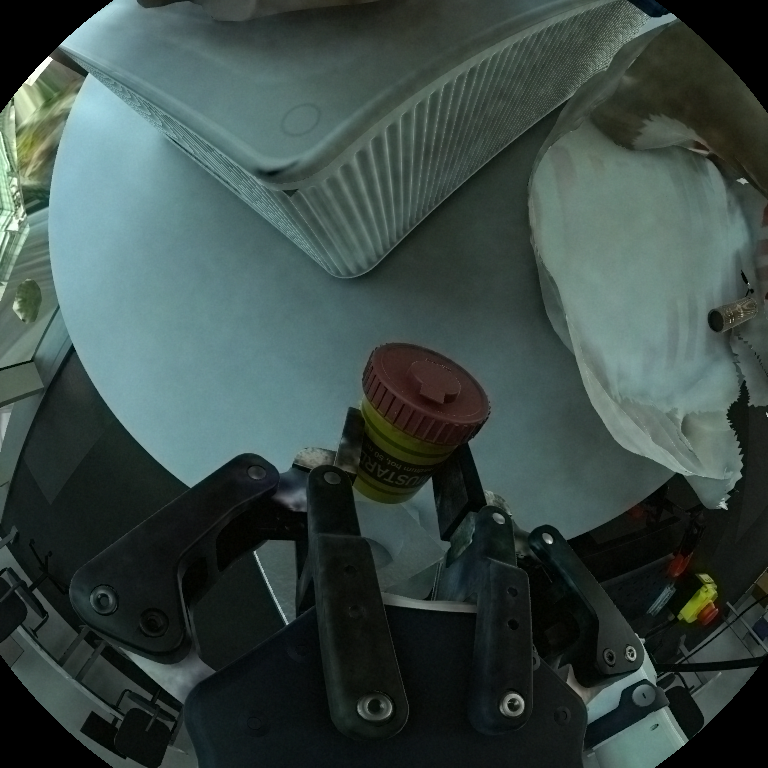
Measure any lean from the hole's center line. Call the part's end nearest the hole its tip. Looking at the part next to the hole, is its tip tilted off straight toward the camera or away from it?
Its tip is tilted off away from the camera.
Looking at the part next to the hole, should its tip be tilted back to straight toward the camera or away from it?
Its tip should be tilted back toward the camera.
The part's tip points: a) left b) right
a
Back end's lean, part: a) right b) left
a
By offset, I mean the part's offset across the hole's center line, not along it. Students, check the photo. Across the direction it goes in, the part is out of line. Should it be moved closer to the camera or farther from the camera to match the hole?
Closer
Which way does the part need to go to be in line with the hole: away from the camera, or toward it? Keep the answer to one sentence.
It needs to go toward the camera.
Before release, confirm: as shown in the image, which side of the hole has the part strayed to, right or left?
Right
